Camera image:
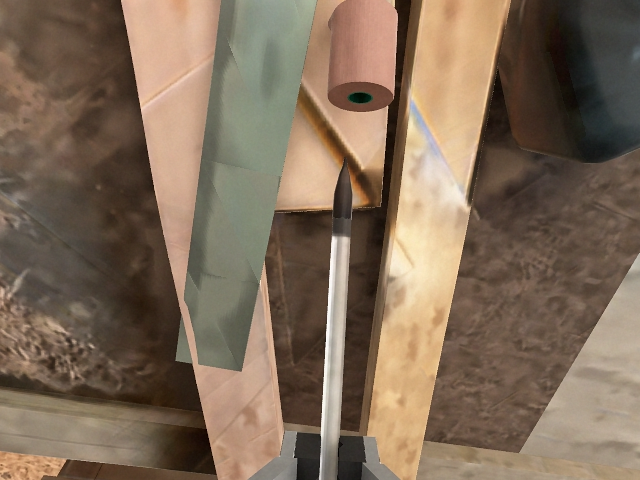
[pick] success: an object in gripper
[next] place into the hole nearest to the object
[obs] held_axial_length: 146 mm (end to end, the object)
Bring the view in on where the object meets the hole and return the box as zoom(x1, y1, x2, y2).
zoom(220, 80, 420, 280)
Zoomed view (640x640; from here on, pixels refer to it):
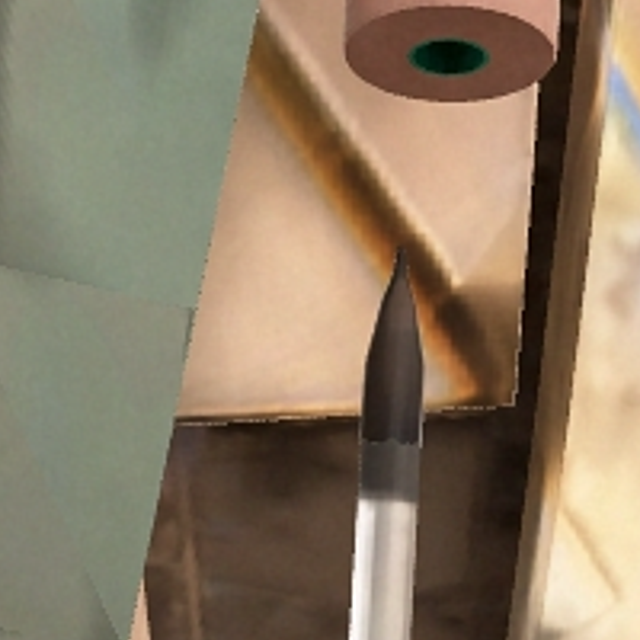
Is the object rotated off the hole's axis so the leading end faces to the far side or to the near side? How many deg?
3° to the near side
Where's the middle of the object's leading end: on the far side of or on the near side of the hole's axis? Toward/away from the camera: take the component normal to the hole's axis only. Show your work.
Leading end at (401, 247), hole at (448, 57)
Gap along the axis ≈ 23.3 mm
Pushed straight in, it lands at (411, 68)
Its miss has a component of 12.3 px to the far side
Scale that way ≈ 3.66 px/mm
Offset = 12.3 / 3.66 = 3.4 mm
=> Far side
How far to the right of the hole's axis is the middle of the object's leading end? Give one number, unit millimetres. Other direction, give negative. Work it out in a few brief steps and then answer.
Leading end at (401, 247), hole at (448, 57)
Gap along the axis ≈ 23.3 mm
Pushed straight in, it lands at (411, 68)
Its miss has a component of 36.3 px left
Scale that way ≈ 7.99 px/mm
Offset = 36.3 / 7.99 = 4.5 mm
=> -4.5
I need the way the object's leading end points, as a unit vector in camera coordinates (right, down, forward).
[0.06, -1.00, 0.04]
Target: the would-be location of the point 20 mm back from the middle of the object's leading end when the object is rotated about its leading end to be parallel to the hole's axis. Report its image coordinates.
(392, 404)
